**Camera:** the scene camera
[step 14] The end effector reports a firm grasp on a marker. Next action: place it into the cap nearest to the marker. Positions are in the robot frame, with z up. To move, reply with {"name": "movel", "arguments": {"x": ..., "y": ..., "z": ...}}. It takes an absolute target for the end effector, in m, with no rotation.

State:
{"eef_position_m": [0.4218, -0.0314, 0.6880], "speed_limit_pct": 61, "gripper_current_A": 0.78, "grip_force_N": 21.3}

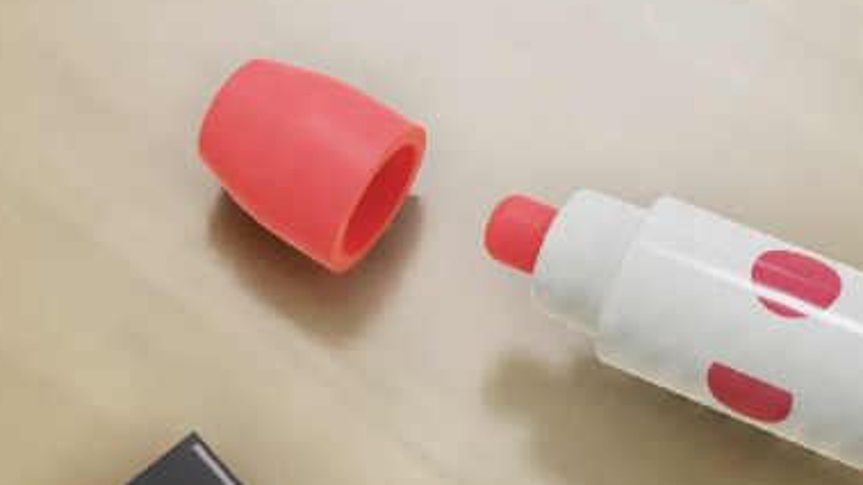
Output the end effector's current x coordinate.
0.4218 m
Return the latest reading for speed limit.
61%
